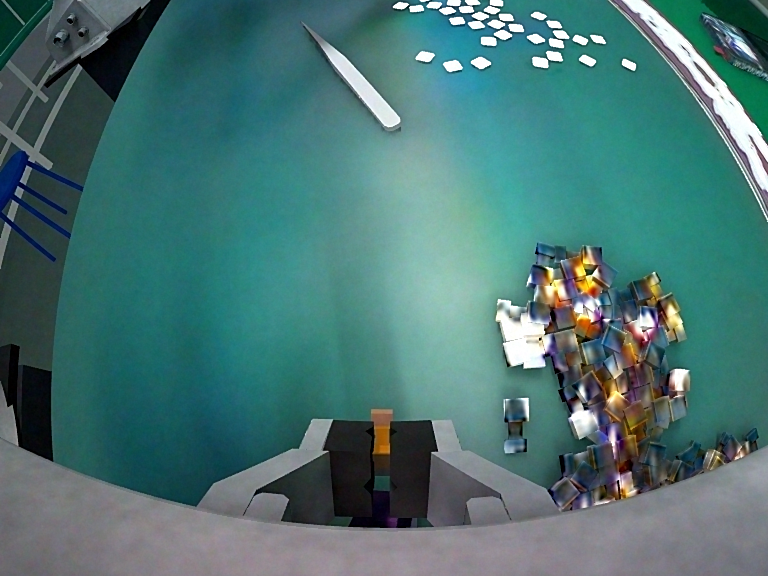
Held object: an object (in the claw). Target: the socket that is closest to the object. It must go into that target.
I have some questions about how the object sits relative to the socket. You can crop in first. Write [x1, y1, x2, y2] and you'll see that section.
[270, 396, 450, 576]
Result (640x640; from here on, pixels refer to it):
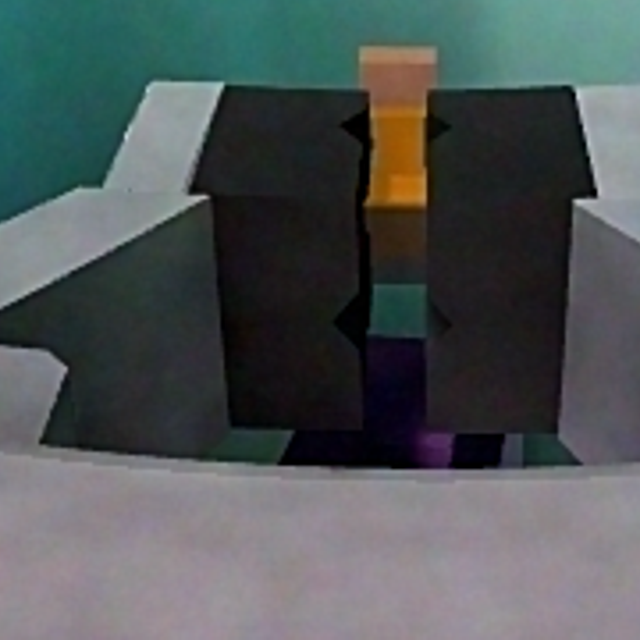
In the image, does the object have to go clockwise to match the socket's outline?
Yes.
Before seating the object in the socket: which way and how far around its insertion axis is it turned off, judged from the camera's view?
counterclockwise 8.0°
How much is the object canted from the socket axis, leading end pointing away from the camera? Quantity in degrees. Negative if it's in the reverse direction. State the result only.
12.3
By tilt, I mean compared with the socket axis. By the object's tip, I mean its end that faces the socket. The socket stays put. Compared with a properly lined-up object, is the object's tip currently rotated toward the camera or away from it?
The tip is rotated 12.3° away from the camera.
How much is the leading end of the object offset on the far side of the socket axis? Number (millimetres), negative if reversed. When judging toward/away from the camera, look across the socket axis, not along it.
6
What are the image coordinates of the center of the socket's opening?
(406, 464)
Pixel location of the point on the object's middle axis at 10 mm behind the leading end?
(398, 152)
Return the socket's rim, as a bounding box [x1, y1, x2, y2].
[358, 443, 453, 486]
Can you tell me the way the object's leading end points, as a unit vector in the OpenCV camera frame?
[0.01, 0.98, 0.18]
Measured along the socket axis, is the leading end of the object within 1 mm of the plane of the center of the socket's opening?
No
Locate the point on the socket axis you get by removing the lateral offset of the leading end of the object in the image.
(402, 303)
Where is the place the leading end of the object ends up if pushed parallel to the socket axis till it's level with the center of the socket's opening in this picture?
(403, 421)
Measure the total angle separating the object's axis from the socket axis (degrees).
12.3 deg
